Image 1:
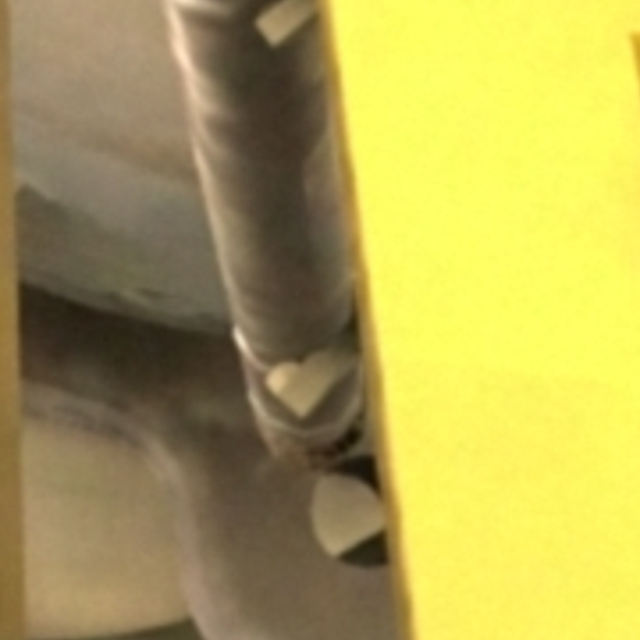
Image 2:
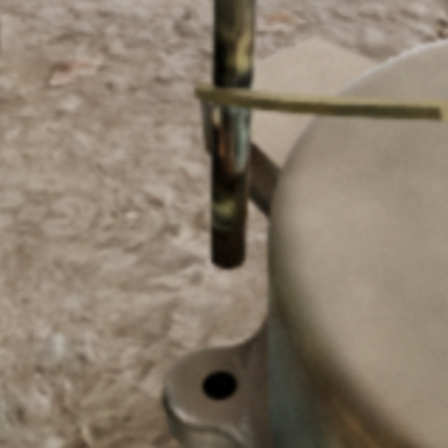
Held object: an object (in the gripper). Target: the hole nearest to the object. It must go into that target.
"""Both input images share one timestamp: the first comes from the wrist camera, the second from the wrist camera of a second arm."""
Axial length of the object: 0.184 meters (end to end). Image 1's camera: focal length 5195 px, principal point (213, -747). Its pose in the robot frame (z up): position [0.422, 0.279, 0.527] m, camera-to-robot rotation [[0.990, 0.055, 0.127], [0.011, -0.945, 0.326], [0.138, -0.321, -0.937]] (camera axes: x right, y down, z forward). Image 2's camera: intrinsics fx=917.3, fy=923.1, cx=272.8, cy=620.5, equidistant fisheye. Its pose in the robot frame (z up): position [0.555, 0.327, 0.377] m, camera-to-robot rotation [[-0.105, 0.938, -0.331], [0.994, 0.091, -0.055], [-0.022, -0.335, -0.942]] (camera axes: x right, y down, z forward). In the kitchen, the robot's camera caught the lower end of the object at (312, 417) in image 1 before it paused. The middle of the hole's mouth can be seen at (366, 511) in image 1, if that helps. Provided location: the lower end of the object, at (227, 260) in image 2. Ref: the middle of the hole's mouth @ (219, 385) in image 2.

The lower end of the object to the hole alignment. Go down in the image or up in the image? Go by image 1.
down

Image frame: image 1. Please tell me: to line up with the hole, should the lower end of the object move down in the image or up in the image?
down

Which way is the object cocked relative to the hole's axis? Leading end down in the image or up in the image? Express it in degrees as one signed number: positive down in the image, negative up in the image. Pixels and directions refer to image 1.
3

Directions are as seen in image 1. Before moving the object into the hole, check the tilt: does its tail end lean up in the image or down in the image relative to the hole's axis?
up

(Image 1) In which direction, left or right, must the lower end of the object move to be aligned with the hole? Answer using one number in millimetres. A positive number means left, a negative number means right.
-6.7

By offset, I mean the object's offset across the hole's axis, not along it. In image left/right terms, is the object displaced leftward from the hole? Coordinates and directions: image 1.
Yes

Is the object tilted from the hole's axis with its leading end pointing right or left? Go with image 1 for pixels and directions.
right

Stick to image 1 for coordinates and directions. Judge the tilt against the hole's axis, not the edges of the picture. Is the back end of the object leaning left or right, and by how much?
Left, 11°
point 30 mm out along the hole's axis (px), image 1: (470, 451)
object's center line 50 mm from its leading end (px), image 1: (274, 202)
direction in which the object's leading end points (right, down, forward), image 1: [0.05, 0.38, 0.92]
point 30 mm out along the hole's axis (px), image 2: (204, 268)
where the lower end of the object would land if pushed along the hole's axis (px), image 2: (236, 354)
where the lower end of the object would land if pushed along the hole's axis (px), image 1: (241, 468)
